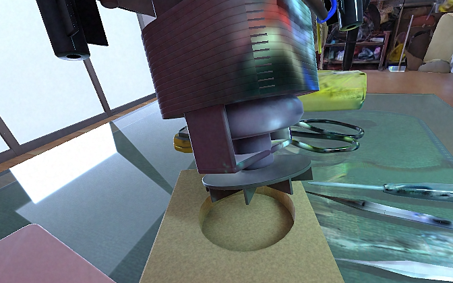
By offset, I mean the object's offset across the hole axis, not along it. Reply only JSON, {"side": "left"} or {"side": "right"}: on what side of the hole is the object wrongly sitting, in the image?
{"side": "right"}
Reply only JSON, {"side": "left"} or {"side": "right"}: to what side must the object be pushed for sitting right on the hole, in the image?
{"side": "left"}
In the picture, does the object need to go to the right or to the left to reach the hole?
It needs to go to the left.
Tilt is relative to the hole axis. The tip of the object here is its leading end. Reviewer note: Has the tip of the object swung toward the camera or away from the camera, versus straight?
The tip has swung 21° toward the camera.
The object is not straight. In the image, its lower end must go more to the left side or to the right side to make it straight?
left
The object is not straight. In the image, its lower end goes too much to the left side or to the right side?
right
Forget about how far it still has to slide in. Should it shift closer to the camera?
No
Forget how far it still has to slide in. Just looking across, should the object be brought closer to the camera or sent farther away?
farther away
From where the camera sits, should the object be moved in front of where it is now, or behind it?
behind
